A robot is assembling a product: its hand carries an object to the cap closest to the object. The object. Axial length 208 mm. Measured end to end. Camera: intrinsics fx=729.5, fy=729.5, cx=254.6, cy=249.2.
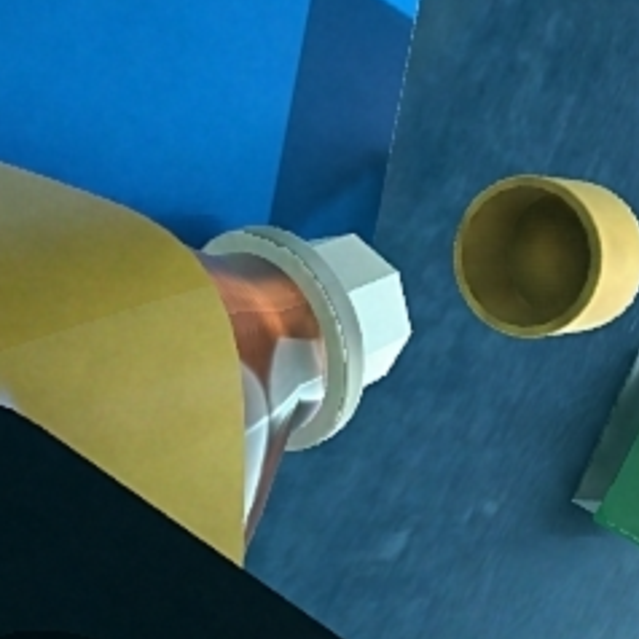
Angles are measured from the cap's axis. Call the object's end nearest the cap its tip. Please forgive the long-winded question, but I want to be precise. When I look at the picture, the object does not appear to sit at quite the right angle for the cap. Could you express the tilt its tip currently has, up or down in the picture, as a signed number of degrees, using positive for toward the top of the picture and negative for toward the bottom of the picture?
+12.6°

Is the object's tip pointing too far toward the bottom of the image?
No

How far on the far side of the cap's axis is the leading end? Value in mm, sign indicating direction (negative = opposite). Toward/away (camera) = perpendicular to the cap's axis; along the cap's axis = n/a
+9

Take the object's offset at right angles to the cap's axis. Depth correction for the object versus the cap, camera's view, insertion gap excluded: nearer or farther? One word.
nearer

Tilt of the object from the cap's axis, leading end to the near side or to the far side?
Far side

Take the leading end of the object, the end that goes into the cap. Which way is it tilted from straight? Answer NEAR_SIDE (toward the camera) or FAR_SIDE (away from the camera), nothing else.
FAR_SIDE

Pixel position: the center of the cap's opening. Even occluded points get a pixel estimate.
[521, 256]

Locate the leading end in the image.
[346, 305]

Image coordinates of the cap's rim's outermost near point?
[591, 251]

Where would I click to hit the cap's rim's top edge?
[516, 185]

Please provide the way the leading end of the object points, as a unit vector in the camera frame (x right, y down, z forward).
[0.71, -0.22, 0.67]

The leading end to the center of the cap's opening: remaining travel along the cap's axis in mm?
37 mm

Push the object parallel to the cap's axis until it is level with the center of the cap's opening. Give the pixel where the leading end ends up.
[479, 296]
